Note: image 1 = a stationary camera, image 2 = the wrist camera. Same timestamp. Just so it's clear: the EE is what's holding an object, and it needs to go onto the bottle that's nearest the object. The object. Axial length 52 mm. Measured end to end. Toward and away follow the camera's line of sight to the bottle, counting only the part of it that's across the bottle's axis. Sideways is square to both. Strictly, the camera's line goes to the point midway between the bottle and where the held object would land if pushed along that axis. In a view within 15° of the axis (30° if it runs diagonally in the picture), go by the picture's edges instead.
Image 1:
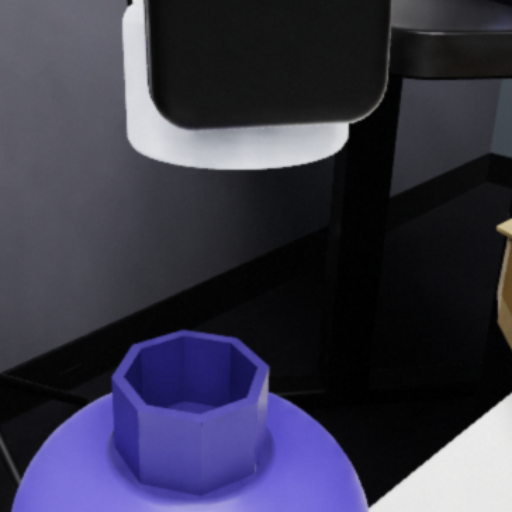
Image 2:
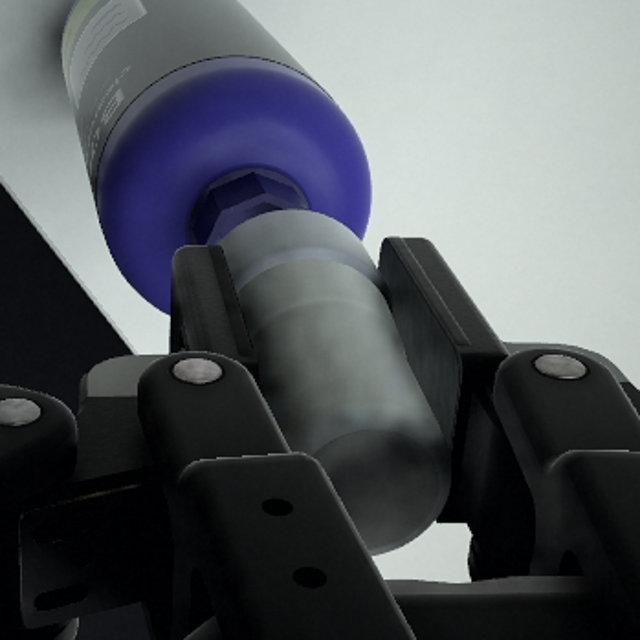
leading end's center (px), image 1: (237, 138)
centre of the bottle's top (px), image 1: (192, 371)
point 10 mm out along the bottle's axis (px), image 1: (192, 302)
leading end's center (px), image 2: (285, 291)
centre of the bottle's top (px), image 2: (262, 249)
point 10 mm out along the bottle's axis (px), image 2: (275, 273)
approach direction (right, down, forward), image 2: [-0.08, -0.41, 0.91]
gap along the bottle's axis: 30 mm
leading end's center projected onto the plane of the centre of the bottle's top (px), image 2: (246, 219)
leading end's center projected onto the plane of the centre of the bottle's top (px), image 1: (231, 355)
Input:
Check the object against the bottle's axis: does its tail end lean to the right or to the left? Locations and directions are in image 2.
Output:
left
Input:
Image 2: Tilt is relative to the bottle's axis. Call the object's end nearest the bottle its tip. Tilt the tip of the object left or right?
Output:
Left
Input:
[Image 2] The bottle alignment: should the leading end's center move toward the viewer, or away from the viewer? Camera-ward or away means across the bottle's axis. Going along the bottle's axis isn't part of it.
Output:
away
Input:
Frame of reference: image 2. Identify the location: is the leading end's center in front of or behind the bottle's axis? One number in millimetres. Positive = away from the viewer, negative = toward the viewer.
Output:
-6
